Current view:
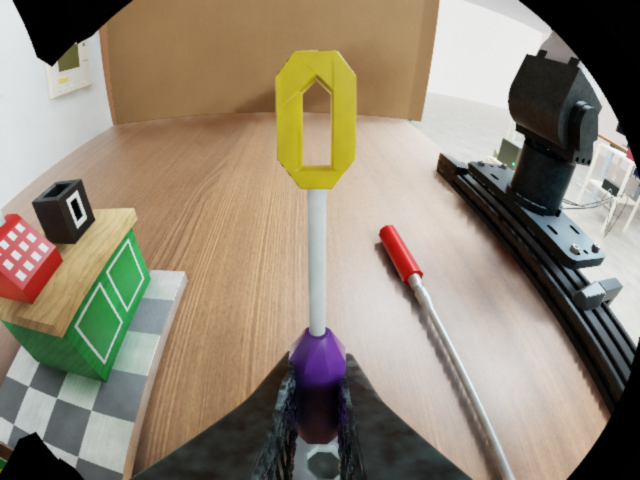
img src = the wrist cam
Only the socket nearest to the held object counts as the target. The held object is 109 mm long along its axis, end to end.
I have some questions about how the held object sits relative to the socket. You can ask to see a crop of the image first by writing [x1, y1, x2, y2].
[200, 270, 410, 480]
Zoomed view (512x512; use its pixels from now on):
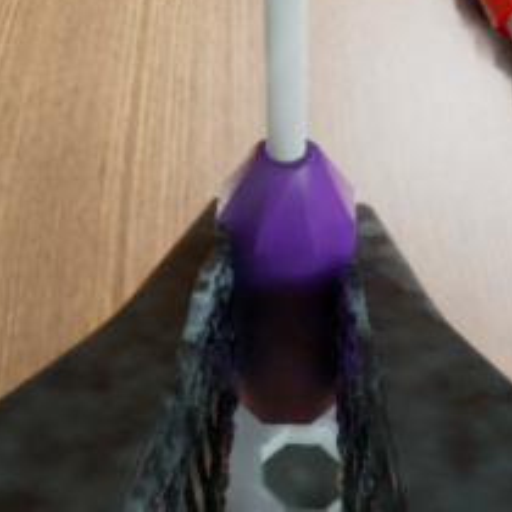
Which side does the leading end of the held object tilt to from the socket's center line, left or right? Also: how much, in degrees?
Right, 3°
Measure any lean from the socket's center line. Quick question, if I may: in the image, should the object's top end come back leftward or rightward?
It should come back 3° rightward.
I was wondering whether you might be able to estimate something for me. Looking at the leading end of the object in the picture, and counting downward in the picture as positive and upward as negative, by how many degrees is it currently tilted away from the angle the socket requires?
+15°
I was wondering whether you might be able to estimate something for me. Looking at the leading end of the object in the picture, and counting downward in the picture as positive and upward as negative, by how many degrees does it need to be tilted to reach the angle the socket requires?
-15°
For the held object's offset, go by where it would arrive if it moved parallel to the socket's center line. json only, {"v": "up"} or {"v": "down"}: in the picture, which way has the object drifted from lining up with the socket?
{"v": "up"}
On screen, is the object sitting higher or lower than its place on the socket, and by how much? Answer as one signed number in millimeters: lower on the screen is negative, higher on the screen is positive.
+6.3 mm
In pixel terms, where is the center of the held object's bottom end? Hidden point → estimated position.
(288, 388)
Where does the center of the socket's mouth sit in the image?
(307, 467)
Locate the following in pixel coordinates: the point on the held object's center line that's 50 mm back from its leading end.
(285, 118)
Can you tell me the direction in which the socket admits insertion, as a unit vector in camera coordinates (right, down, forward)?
[-0.05, 0.80, 0.60]
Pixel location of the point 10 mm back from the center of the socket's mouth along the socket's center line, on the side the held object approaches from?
(311, 457)
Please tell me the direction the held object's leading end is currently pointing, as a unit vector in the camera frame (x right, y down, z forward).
[0.00, 0.93, 0.36]
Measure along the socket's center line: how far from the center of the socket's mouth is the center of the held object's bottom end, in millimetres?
Unclear when looking along the axis: roughly 20 to 35 mm. A look from the side would help.
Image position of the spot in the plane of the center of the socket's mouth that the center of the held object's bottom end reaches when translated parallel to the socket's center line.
(279, 435)
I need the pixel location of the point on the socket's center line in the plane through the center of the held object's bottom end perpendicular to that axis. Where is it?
(322, 428)
